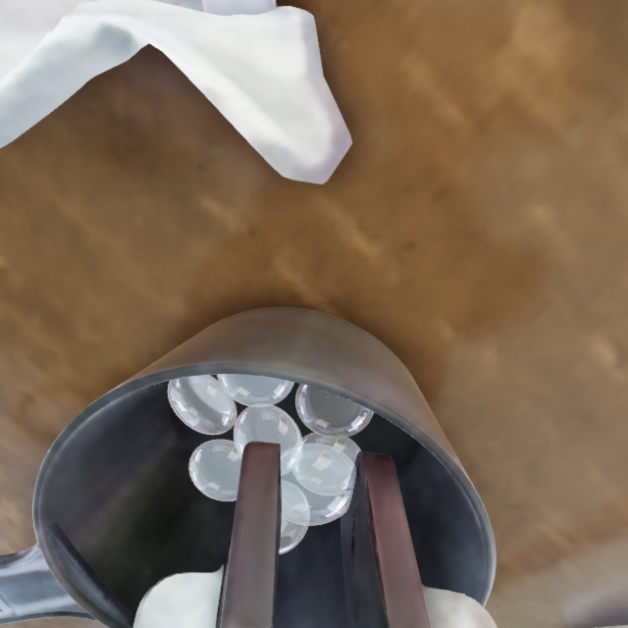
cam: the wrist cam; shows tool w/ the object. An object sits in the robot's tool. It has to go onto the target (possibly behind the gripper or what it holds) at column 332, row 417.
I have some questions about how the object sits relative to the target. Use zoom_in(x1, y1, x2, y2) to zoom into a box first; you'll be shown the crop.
zoom_in(220, 350, 410, 540)
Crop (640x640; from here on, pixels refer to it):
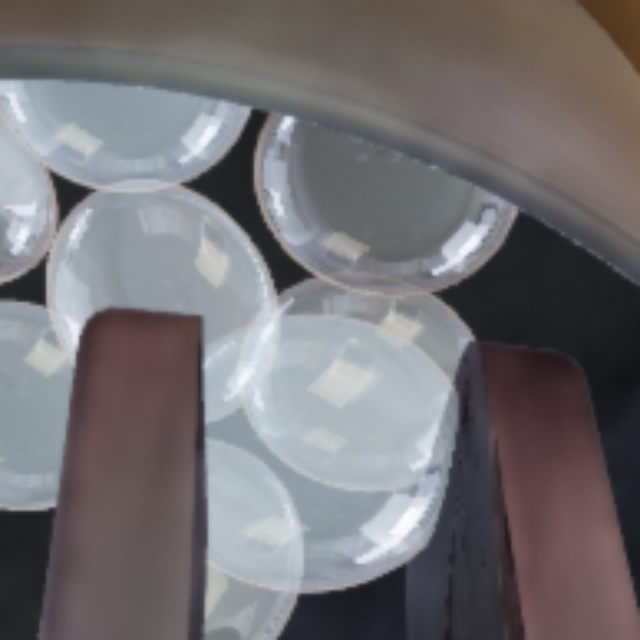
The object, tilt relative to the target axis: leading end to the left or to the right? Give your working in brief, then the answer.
Leading end at [306, 411]
10 mm back along its center line: [313, 540]
If it were straight, that would be at [282, 538]
The difference has a component of 30.9 px to the right
At about 17.82 px/mm, that's 30.9 / 17.82 = 1.7 mm
Its rear end leans asin(1.7 / 10) = 10° that way, so its leading end points to the left
=> Left
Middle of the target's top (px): [378, 228]
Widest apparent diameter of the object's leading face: 295 px
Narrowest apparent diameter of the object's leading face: 220 px
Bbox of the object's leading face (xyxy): [159, 296, 453, 517]
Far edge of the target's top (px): [366, 292]
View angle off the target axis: 39°
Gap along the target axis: 17.3 mm
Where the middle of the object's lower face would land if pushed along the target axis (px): [341, 231]
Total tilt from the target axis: 10°
